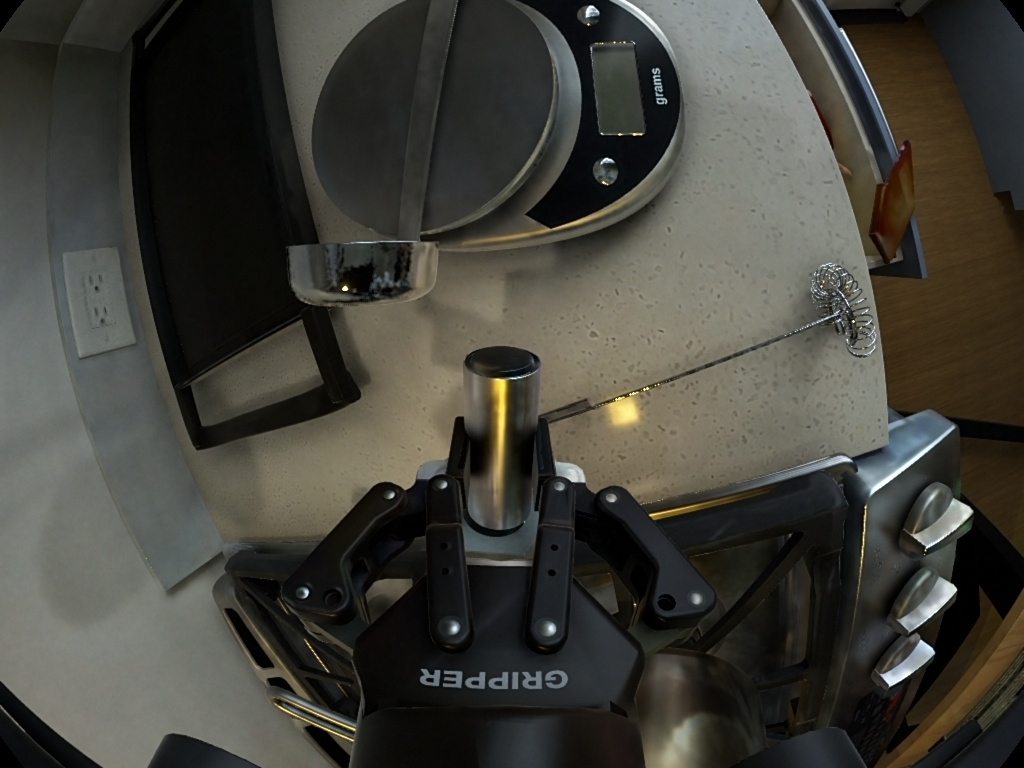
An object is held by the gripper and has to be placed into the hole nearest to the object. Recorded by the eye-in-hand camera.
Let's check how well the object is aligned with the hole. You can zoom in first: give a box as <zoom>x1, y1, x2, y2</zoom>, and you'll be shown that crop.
<zoom>380, 280, 670, 570</zoom>
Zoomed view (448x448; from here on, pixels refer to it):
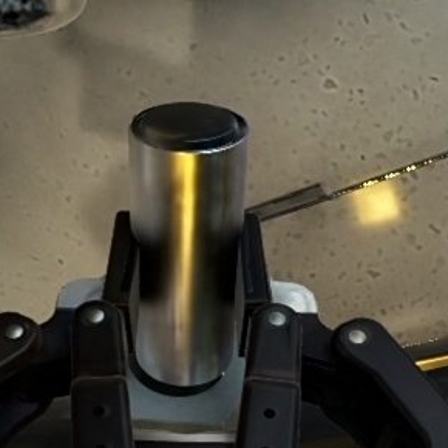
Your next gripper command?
Swing the object's rear end 4 degrees right and 5 degrees to the near side, pivoting on its leading end. Move the object 2.1 mm left. Then guide it straight in.
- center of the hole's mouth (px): (177,357)
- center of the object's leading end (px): (184,350)
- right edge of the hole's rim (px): (226,362)
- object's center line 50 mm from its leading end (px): (186,220)
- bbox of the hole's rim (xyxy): [127, 321, 226, 397]
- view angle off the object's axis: 46 degrees
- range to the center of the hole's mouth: 21.6 cm
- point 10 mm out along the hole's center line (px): (179,337)
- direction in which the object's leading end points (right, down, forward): [-0.03, 0.88, 0.47]
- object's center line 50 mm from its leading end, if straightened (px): (197,231)
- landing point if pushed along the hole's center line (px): (183,358)
